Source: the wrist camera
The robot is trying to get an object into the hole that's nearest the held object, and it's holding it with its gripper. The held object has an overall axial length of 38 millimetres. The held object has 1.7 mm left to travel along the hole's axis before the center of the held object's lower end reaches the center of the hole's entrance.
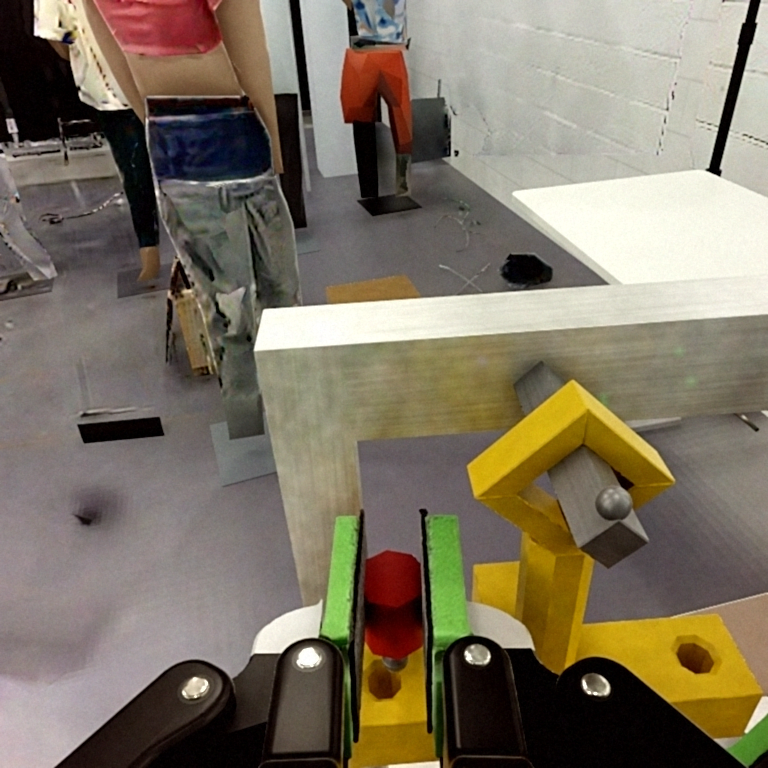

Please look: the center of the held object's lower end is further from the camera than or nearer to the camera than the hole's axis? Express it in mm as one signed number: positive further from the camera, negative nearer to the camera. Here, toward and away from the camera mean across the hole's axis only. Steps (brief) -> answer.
Lower end at (395, 667), hole at (384, 679)
Gap along the axis ≈ 1.7 mm
Pushed straight in, it lands at (395, 671)
Its miss has a component of 7.1 px further from the camera
Scale that way ≈ 3.5 px/mm
Offset = 7.1 / 3.5 = 2.0 mm
Answer: +2.0
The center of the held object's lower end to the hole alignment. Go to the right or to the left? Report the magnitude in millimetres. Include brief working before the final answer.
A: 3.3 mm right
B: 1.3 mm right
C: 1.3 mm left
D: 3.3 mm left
Lower end at (395, 667), hole at (384, 679)
Gap along the axis ≈ 1.7 mm
Pushed straight in, it lands at (395, 671)
Its miss has a component of 12.3 px to the right
Scale that way ≈ 3.73 px/mm
Offset = 12.3 / 3.73 = 3.3 mm
Answer: D
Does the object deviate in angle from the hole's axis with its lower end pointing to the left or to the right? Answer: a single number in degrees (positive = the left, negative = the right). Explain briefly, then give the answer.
Lower end at (395, 667)
30 mm back along its center line: (392, 598)
If it were straight, that would be at (390, 595)
The difference has a component of 2.0 px to the right
At about 4.14 px/mm, that's 2.0 / 4.14 = 0.5 mm
Its back end leans asin(0.5 / 30) = 1° that way, so its lower end points to the left
Answer: +1
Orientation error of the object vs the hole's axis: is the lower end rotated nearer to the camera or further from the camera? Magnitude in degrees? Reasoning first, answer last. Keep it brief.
Lower end at (395, 667)
30 mm back along its center line: (392, 598)
If it were straight, that would be at (390, 595)
The difference has a component of 2.3 px nearer to the camera
At about 3.46 px/mm, that's 2.3 / 3.46 = 0.7 mm
Its back end leans asin(0.7 / 30) = 1° that way, so its lower end points further from the camera
Answer: 1° further
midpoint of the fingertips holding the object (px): (391, 557)
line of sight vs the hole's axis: 31°
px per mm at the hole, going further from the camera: 3.5
